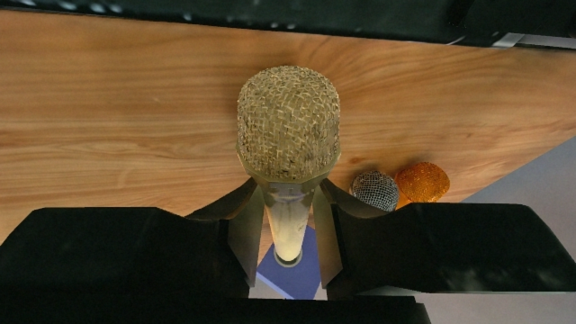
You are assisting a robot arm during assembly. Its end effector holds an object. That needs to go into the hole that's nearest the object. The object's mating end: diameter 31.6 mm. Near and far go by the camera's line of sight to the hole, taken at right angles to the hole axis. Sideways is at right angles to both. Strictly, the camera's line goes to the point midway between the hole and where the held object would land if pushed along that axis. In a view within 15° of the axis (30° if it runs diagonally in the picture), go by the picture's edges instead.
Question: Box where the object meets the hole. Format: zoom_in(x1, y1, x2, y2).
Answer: zoom_in(240, 200, 340, 300)
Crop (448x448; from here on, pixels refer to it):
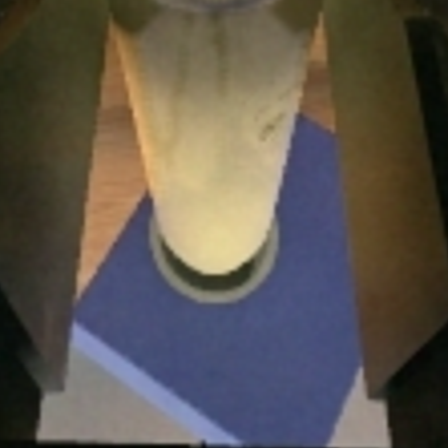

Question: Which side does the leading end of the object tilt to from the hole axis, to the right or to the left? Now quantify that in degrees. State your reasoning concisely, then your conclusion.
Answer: Leading end at (214, 228)
50 mm back along its center line: (214, 174)
If it were straight, that would be at (236, 175)
The difference has a component of 20.2 px to the left
At about 4.11 px/mm, that's 20.2 / 4.11 = 4.9 mm
Its tail end leans asin(4.9 / 50) = 6° that way, so its leading end points to the right
Answer: 6 deg right
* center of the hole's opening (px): (214, 231)
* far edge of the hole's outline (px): (235, 180)
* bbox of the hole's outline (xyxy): [159, 174, 269, 292]
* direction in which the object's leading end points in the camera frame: [0.00, 0.62, 0.79]
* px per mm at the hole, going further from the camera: 3.6

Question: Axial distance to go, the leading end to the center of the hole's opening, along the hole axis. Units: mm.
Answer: Unclear when looking along the axis: roughly 0 to 22 mm. A look from the side would settle it.
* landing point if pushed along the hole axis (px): (213, 229)
